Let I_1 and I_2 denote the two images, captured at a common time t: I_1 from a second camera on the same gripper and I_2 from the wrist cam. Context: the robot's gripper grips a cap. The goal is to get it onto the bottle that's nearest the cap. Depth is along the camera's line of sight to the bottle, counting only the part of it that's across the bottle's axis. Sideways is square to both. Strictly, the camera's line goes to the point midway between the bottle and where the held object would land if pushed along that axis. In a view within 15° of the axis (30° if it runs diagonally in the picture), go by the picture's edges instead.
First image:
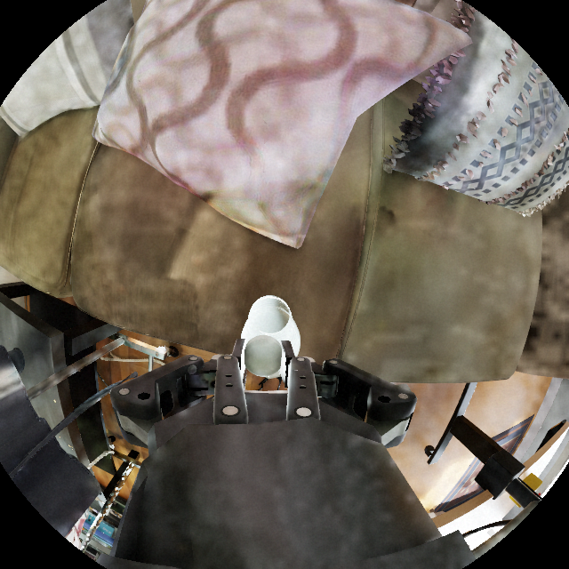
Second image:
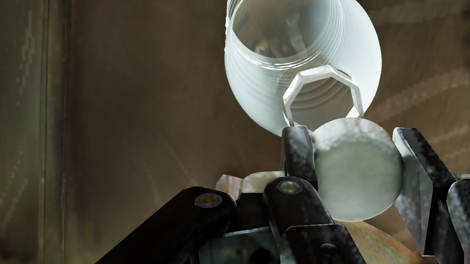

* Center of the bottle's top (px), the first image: (271, 365)
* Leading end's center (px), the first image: (263, 353)
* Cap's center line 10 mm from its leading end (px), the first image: (263, 358)
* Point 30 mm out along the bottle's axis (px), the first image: (272, 384)
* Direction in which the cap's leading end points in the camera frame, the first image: [-0.09, -0.07, 0.99]
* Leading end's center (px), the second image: (347, 161)
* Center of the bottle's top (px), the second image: (324, 110)
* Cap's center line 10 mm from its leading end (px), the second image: (353, 177)
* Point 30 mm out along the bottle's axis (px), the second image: (341, 150)
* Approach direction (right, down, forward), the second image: [0.00, -0.38, 0.93]
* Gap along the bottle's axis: 7 mm
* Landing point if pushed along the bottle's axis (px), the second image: (343, 151)
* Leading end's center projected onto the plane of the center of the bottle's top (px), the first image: (263, 349)
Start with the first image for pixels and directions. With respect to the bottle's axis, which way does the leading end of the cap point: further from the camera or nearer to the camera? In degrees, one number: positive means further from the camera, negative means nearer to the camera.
2
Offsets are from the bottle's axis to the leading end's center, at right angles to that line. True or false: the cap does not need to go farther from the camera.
False
